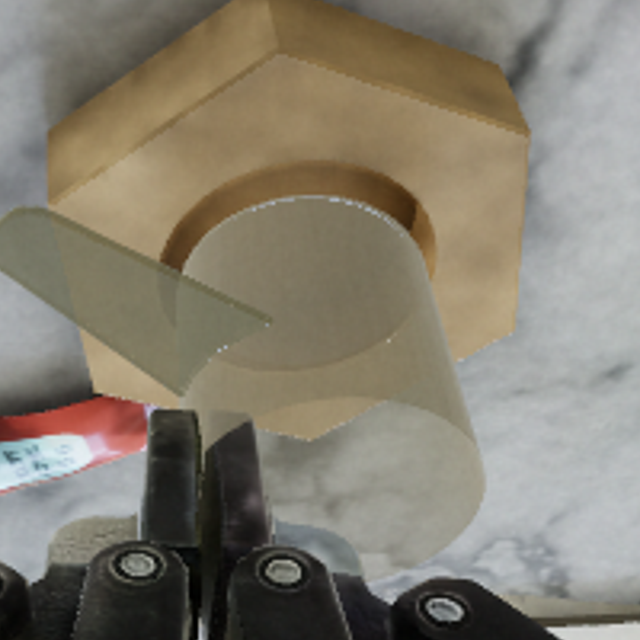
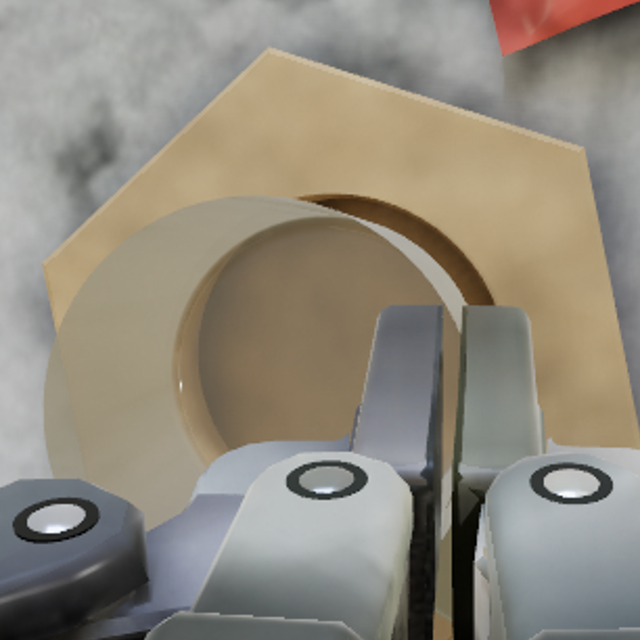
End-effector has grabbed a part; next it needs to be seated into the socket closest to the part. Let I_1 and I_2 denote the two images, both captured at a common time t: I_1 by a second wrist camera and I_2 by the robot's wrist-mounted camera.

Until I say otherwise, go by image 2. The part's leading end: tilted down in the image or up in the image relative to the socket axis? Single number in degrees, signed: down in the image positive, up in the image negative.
1
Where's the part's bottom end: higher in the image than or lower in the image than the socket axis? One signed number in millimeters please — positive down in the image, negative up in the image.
0.0
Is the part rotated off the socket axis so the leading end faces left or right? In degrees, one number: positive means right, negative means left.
-3
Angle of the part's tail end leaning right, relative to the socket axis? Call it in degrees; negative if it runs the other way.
3
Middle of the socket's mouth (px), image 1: (297, 273)
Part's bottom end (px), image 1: (300, 286)
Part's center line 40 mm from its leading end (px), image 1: (326, 461)
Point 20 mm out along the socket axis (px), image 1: (315, 352)
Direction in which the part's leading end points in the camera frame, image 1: [-0.05, -0.69, 0.72]
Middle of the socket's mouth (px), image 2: (331, 368)
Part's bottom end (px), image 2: (327, 371)
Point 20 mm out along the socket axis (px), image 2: (300, 385)
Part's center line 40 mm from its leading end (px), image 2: (269, 407)
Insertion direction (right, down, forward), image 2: [0.19, -0.06, 0.98]
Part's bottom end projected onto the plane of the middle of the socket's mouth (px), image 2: (331, 368)
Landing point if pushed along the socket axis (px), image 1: (297, 273)
